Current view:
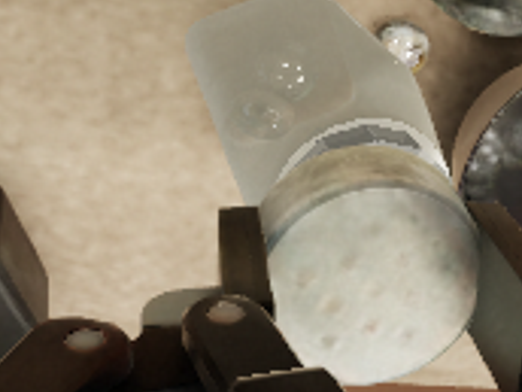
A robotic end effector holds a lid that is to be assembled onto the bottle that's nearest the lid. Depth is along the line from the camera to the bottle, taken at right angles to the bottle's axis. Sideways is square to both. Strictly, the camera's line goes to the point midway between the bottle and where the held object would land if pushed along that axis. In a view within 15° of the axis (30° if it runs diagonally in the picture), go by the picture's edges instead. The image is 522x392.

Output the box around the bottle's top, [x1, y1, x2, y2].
[284, 142, 457, 304]
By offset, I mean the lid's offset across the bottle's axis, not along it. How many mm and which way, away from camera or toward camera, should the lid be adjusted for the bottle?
4.9 mm away from the camera.
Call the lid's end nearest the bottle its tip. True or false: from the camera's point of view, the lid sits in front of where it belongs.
True
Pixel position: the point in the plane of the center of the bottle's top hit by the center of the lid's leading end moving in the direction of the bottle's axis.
(342, 218)
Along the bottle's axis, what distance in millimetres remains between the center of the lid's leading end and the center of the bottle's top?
11.0 mm
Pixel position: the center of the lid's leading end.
(356, 245)
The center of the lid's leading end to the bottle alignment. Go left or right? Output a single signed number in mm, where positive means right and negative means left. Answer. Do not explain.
4.6
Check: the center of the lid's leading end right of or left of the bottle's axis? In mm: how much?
Left, 4.6 mm
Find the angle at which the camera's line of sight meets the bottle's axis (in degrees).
30.9°
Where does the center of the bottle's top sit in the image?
(373, 226)
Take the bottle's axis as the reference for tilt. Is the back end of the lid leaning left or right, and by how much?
Left, 5.0°
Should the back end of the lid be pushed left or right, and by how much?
Right, 5.0°
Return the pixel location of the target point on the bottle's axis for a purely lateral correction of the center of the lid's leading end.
(389, 252)
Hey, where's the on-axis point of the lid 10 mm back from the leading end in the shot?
(366, 274)
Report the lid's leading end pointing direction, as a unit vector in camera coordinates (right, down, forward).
[-0.02, -0.48, 0.88]
